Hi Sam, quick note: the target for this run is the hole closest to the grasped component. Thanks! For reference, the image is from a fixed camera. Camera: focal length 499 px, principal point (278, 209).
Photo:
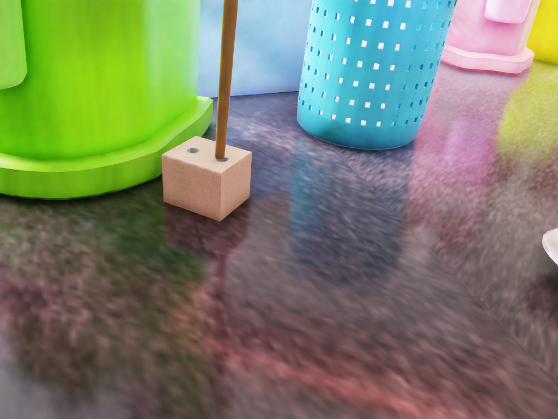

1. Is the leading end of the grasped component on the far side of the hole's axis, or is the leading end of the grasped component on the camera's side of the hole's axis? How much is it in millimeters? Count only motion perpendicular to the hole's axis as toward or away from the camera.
Far side, 1 mm

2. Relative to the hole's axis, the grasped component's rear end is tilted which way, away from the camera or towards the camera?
Towards

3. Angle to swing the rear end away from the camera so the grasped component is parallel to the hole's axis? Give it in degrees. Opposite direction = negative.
2

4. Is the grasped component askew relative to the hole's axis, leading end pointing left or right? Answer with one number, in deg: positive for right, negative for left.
-3
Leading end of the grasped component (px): (219, 157)
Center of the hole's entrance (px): (221, 159)
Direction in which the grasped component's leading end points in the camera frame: [-0.13, 0.84, 0.53]
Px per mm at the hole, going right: 2.3

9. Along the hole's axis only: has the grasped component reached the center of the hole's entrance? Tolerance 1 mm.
Yes
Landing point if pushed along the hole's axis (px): (219, 157)
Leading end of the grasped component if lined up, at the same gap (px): (221, 158)
